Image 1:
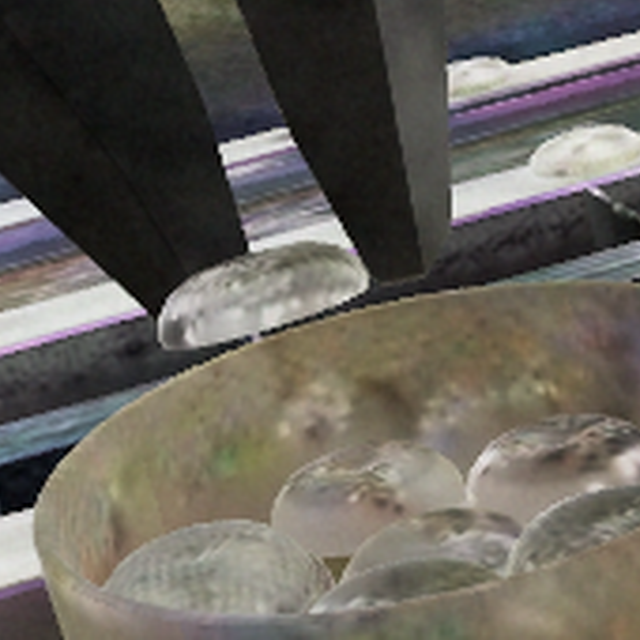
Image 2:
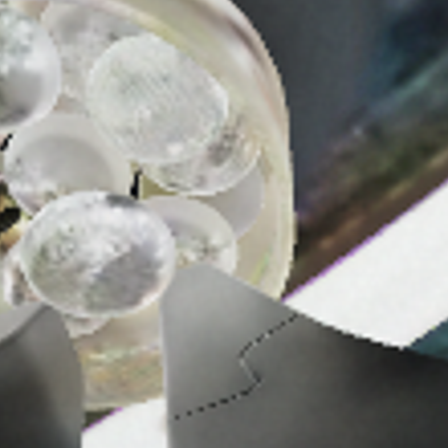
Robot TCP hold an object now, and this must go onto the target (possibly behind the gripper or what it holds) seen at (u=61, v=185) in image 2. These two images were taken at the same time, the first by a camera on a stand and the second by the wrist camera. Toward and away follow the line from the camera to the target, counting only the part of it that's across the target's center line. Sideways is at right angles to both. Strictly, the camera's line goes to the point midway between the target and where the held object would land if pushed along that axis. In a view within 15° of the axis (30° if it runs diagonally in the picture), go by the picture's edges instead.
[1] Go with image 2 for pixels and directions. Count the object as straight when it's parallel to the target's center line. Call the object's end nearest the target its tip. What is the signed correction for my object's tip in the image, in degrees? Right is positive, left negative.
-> 11°
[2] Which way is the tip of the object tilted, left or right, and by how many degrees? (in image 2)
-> Left, 11 degrees
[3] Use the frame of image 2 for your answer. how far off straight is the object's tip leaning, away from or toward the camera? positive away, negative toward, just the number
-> -3°
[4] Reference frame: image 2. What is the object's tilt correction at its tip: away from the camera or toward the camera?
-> The tip needs 3° away from the camera.
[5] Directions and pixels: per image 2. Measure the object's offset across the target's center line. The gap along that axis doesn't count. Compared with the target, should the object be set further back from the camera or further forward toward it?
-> Further back
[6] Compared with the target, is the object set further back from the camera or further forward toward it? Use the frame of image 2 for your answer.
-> Further forward
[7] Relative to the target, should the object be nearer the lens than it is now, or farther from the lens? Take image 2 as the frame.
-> Farther
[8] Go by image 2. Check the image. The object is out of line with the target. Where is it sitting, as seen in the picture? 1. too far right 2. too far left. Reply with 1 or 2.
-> 1
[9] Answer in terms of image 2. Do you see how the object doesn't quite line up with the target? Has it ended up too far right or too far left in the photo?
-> It's ended up too far right.
